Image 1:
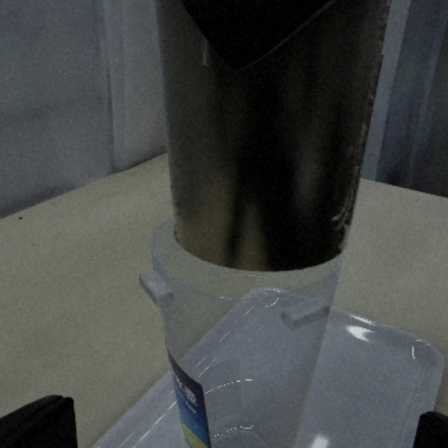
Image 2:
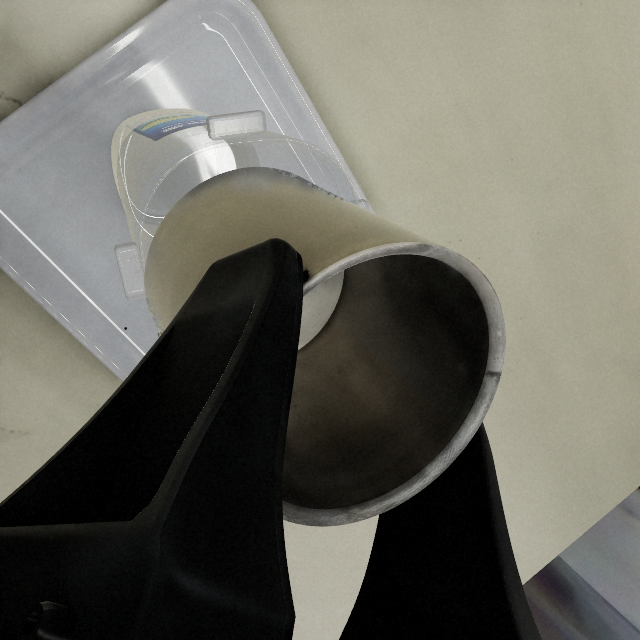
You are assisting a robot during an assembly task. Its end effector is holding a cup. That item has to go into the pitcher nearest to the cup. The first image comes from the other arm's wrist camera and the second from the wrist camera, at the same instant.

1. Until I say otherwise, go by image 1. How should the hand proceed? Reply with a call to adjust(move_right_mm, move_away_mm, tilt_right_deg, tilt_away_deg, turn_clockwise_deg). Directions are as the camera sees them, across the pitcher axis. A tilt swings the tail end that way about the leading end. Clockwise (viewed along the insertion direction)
adjust(-6.2, 2.4, 1, -4, 0)
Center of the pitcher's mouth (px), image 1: (245, 241)
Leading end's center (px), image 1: (261, 231)
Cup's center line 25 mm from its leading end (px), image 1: (264, 168)
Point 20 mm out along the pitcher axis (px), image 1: (247, 195)
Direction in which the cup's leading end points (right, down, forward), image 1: [-0.04, 0.82, 0.57]
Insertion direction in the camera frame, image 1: [-0.05, 0.78, 0.62]
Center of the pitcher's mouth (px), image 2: (261, 254)
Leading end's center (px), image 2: (252, 274)
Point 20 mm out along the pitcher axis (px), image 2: (280, 273)
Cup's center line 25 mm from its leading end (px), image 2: (282, 302)
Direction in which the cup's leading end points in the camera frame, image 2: [-0.44, -0.40, 0.80]
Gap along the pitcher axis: 6.4 mm
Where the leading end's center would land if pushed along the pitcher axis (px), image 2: (246, 268)
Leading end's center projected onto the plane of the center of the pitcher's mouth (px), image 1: (260, 245)
